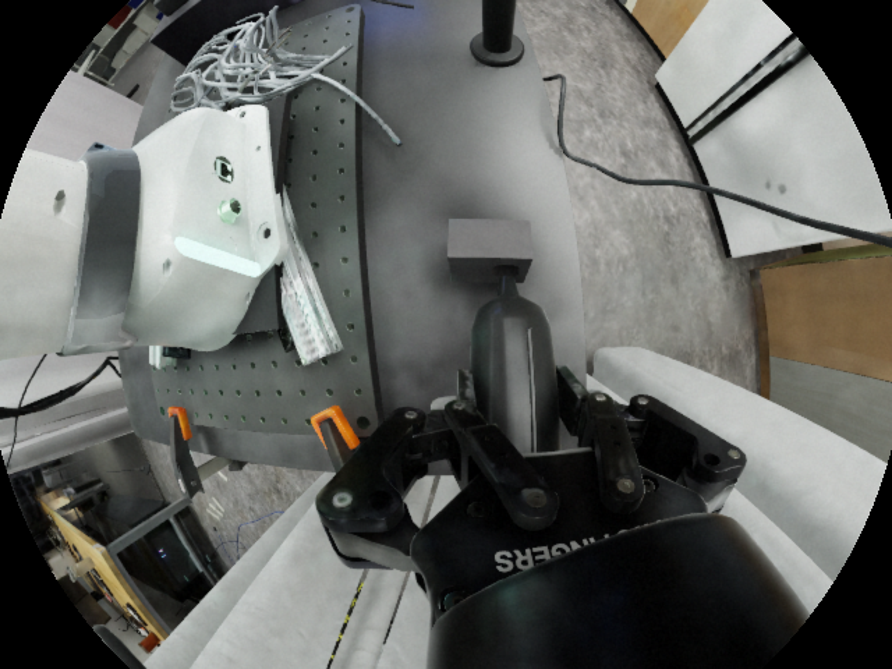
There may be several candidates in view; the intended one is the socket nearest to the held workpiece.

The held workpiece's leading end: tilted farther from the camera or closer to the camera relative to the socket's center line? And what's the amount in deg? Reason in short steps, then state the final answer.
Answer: If it were straight, the held workpiece would be seen about 66° from end-on
It's seen about 58° from end-on
Its rear end leans 66 - 58 = 8° closer to the camera, so its leading end points farther from the camera
Final answer: 8° farther

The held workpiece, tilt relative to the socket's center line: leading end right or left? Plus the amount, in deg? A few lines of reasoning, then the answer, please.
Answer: Leading end at (506, 279)
50 mm back along its center line: (511, 357)
If it were straight, that would be at (508, 360)
The difference has a component of 2.9 px right
At about 1.77 px/mm, that's 2.9 / 1.77 = 1.6 mm
Its rear end leans asin(1.6 / 50) = 2° that way, so its leading end points left
Final answer: 2° left
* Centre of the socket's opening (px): (506, 270)
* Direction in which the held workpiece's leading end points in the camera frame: [0.03, -0.93, 0.37]
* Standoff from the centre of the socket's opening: 5.8 mm
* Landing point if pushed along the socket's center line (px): (506, 270)
